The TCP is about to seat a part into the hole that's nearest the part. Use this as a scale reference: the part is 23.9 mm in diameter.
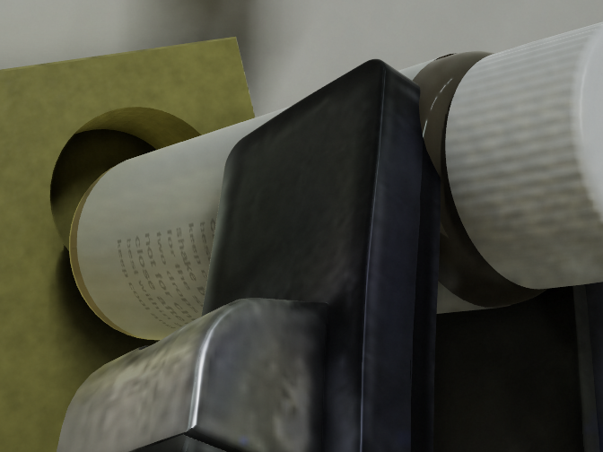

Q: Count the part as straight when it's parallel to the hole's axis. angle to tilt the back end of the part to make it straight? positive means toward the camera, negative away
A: +13°
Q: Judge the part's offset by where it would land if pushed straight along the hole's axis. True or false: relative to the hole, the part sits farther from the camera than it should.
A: False
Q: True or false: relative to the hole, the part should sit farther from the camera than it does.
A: True
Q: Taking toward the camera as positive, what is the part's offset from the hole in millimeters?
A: 3 mm
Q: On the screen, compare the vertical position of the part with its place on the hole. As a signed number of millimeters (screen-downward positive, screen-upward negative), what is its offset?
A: +7 mm
